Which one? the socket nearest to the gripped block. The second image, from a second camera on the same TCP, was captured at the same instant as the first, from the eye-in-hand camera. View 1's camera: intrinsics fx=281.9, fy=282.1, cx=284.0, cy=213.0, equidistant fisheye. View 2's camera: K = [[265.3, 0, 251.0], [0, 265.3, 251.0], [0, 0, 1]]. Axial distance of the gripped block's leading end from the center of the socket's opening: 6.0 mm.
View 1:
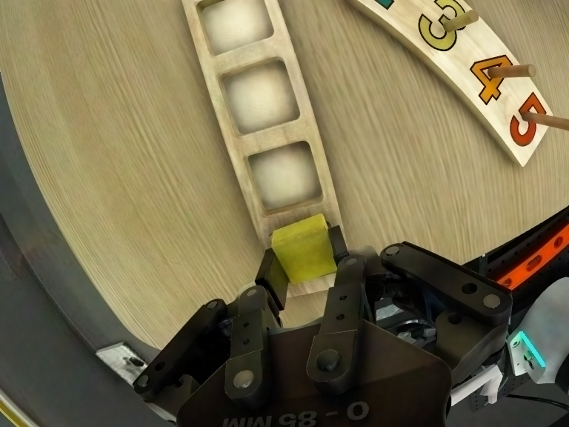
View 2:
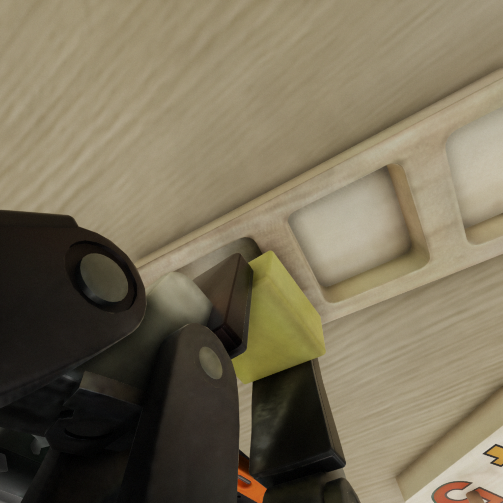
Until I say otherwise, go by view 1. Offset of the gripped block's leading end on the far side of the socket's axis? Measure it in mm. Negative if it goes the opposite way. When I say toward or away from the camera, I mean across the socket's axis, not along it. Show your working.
View 1: leading end at [306, 242], socket at [306, 253]
View 2: leading end at [260, 302], socket at [231, 299]
Let g be the gap along the axis, d the offset away from view 1's camera, and s the offset to the right in view 1
s ≈ 0.0 mm
In view 1 it looks -7.1 mm out along the axis: 0.48 g + 0.88 d = -7.1
In view 2 it looks 10.3 mm across the axis (right is positive): -0.9 d + 0.43 s = 10.3
Solving: g = 6.2 mm, d = -11.4 mm
Final answer: -11.4

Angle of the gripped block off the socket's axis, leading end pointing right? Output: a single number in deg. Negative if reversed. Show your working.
Leading end at [306, 242]
10 mm back along its center line: [307, 251]
If it were straight, that would be at [306, 249]
The difference has a component of 0.4 px right
At about 1.74 px/mm, that's 0.4 / 1.74 = 0.2 mm
Its back end leans asin(0.2 / 10) = 1° that way, so its leading end points left
Final answer: -1

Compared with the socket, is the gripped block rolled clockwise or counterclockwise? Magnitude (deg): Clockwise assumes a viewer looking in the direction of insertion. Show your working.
Across its leading end, its midline runs from [283, 250] to [330, 233]
Matched to the socket, that would run from [281, 247] to [331, 236]
So it's rolled about 8° counterclockwise
Final answer: Counterclockwise, 8°

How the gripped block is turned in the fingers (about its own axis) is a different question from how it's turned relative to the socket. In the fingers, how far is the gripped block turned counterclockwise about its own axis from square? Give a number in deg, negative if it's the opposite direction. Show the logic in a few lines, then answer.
Across its leading end, its midline runs from [283, 250] to [330, 233]
Square in the fingers, that would run from [282, 249] to [330, 233]
So it's rolled about 1° counterclockwise
Final answer: 1

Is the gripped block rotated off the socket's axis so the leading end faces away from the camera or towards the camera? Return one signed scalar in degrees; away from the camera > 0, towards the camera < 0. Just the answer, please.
-6

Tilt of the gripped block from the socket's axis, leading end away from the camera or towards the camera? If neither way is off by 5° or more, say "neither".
Towards
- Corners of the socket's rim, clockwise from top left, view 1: [268, 234], [330, 219], [342, 271], [285, 284]
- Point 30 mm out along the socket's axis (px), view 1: [307, 279]
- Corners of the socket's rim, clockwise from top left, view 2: [158, 278], [251, 233], [299, 319], [214, 352]
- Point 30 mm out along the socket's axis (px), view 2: [219, 361]
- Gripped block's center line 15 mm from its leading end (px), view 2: [255, 333]
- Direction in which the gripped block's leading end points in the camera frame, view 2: [0.13, -0.44, 0.89]
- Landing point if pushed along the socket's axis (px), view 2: [260, 293]
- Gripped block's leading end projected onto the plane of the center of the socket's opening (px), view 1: [306, 237]

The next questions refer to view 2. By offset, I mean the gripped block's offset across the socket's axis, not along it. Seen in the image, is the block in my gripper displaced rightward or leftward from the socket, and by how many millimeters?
Rightward, 10.7 mm

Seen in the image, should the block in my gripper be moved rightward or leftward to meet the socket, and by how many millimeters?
Leftward, 10.7 mm

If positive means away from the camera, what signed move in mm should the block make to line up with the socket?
+3.9 mm
